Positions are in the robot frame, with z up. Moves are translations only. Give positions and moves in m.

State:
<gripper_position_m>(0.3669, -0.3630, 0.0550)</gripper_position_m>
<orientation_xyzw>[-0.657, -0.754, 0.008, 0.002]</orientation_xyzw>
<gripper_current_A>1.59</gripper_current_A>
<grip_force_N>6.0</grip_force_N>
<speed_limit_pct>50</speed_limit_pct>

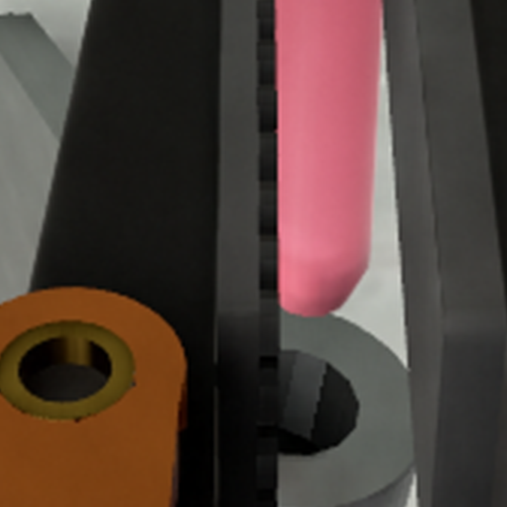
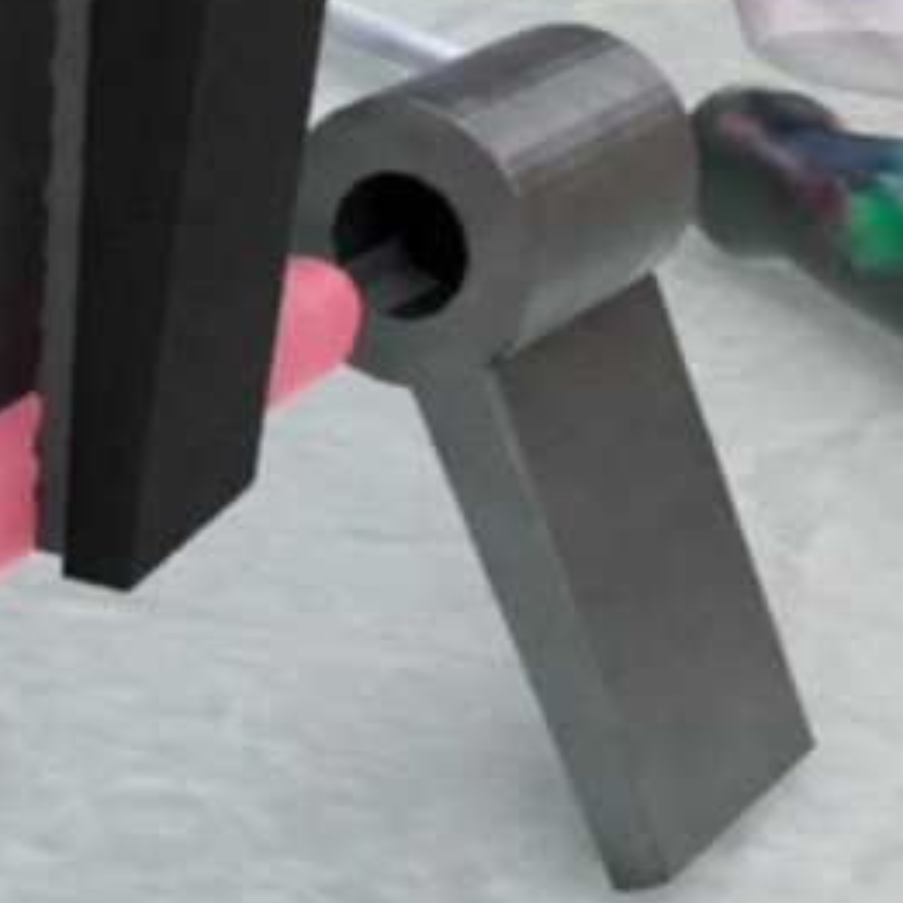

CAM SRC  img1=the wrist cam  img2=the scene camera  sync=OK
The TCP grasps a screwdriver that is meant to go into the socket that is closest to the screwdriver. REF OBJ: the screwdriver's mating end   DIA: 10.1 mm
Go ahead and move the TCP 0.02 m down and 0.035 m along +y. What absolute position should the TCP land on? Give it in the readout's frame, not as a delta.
(0.3669, -0.3280, 0.0350)
